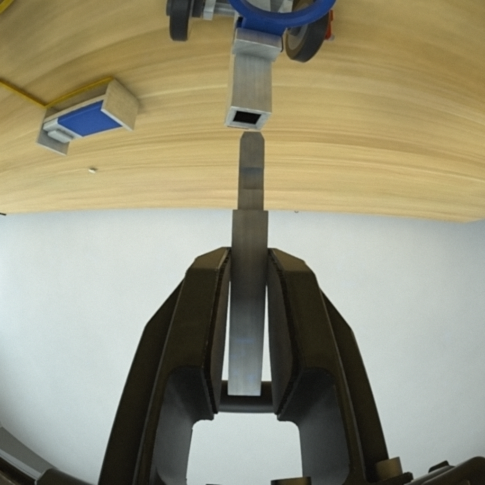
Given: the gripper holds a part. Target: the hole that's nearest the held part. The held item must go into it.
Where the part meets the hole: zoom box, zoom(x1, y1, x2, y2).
zoom(190, 110, 310, 230)
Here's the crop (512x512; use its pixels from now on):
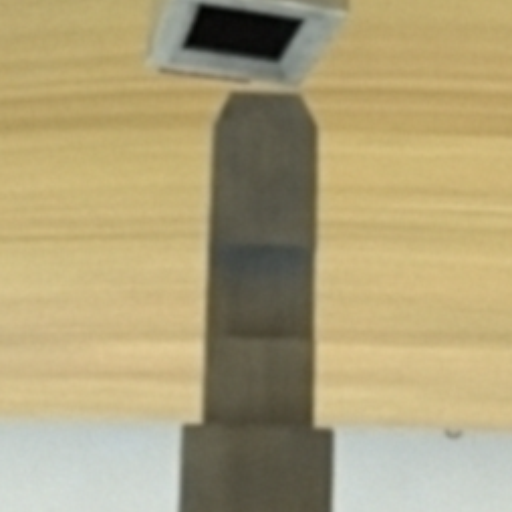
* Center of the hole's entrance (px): (241, 41)
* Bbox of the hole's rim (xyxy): [174, 5, 314, 74]
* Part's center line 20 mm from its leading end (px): (259, 316)
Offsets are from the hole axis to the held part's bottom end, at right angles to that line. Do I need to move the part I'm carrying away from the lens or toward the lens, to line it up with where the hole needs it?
I need to move it toward the lens.
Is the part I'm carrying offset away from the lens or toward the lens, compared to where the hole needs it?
It's offset away from the lens.
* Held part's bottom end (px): (264, 106)
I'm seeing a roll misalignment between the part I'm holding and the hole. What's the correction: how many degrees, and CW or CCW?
13° CW
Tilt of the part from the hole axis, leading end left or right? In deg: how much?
1° left
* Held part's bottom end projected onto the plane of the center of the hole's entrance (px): (266, 58)
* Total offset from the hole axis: 4 mm
